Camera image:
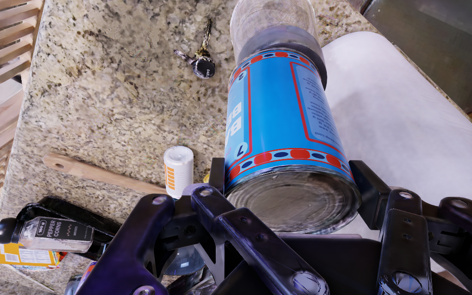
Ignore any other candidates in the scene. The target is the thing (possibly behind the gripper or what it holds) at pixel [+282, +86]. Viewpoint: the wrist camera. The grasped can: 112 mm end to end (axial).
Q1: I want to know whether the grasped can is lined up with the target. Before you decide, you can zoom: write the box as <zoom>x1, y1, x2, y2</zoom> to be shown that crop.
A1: <zoom>130, 0, 400, 270</zoom>
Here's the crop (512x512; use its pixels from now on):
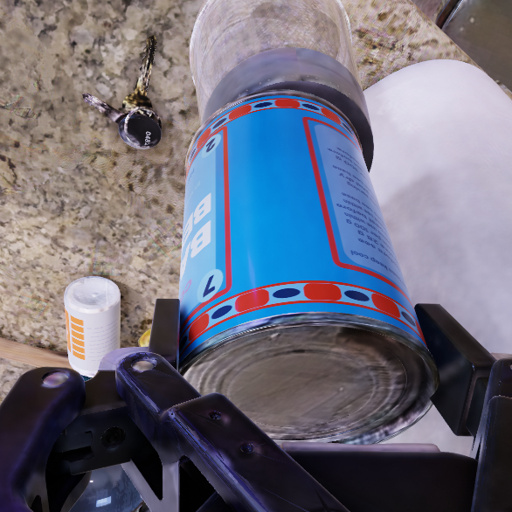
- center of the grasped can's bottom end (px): (272, 171)
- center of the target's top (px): (289, 164)
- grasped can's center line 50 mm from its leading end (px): (282, 252)
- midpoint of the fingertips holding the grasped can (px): (289, 316)
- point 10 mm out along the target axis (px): (291, 175)
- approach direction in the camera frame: [0.04, -0.65, 0.75]
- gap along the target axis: 0.50 cm
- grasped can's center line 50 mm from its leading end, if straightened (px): (281, 241)
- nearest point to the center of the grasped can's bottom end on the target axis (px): (290, 169)
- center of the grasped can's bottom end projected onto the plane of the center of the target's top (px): (271, 165)

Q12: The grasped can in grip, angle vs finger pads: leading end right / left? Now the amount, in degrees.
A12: right, 1°

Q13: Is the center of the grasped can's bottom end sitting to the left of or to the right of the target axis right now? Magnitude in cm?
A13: left, 0.76 cm

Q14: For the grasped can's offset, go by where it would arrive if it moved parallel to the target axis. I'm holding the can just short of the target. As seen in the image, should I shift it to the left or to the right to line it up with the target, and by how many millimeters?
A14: To the right, 7.6 mm

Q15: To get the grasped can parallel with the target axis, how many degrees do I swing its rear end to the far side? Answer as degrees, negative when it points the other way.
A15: -6

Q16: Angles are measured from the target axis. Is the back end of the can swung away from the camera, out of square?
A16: Yes
